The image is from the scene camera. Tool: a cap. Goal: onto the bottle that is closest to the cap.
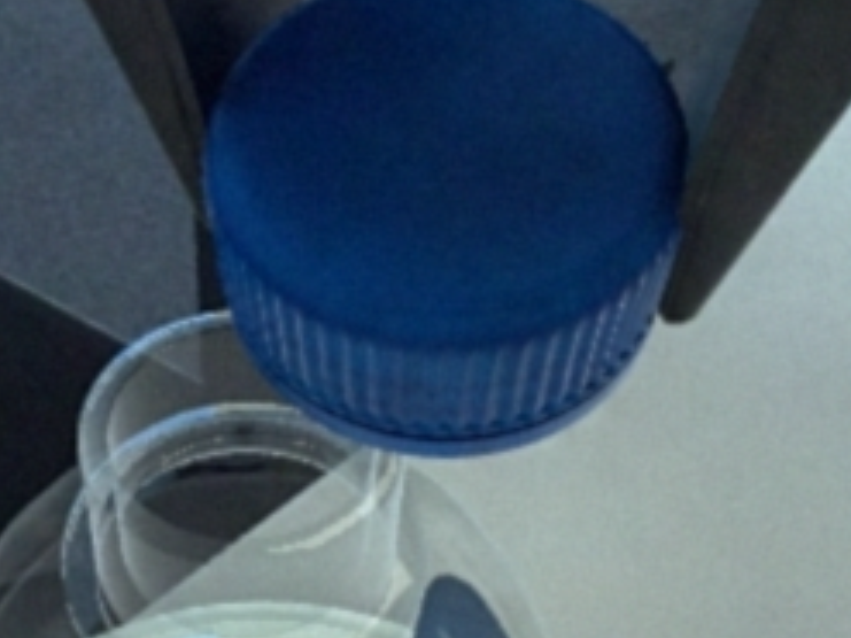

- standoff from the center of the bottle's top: 14 mm
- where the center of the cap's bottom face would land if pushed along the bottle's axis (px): (418, 391)
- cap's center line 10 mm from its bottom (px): (439, 181)
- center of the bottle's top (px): (243, 422)
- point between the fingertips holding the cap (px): (453, 257)
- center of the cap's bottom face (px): (436, 261)
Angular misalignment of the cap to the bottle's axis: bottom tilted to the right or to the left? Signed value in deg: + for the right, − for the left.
+5
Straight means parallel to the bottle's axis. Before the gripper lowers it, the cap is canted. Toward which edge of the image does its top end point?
Left
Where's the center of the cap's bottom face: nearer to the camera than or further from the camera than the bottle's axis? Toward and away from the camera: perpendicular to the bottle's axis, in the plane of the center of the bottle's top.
further
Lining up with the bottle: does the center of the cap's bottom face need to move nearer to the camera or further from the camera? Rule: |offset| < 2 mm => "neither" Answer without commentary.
nearer
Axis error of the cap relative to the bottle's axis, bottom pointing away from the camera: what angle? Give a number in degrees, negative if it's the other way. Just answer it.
+16
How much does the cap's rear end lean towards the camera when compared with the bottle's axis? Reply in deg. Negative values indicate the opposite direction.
+16
